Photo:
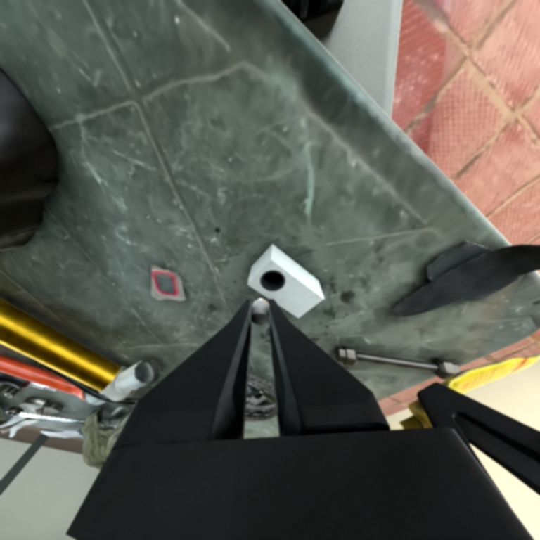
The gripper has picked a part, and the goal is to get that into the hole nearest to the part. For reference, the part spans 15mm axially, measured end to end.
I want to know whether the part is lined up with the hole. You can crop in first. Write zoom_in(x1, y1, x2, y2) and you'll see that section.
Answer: zoom_in(210, 270, 310, 370)
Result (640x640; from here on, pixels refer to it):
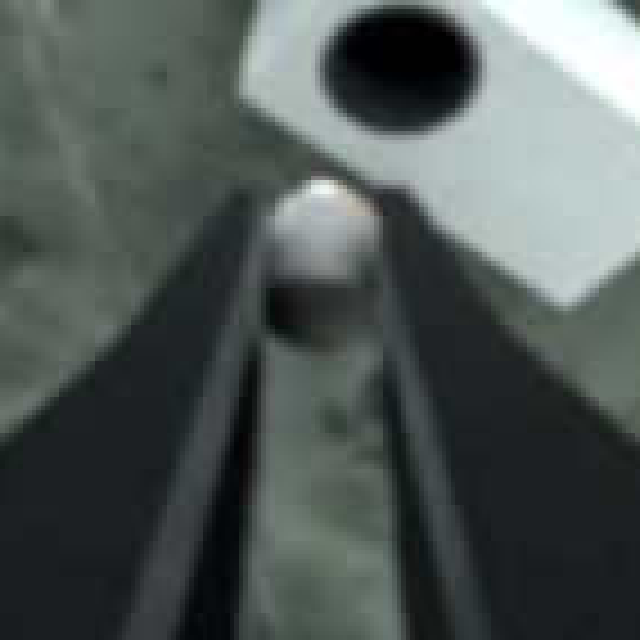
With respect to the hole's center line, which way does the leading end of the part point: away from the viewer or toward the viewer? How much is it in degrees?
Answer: 1 degree toward
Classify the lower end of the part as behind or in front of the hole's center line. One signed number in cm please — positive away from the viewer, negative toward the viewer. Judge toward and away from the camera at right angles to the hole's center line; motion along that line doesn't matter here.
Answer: 0.79
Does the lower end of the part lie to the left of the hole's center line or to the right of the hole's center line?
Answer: Left
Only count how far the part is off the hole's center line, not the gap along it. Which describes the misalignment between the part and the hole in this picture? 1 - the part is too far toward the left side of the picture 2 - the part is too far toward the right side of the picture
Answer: 1
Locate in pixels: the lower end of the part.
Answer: (325, 209)
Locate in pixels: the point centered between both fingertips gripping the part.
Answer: (320, 231)
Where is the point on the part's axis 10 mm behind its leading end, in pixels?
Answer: (316, 277)
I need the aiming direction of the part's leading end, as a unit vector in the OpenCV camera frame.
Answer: [0.04, -0.54, 0.84]
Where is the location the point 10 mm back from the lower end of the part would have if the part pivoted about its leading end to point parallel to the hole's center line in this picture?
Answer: (316, 275)
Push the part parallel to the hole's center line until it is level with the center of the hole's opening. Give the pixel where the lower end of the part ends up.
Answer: (337, 118)
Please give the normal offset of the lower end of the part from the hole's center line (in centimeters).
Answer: 1.05
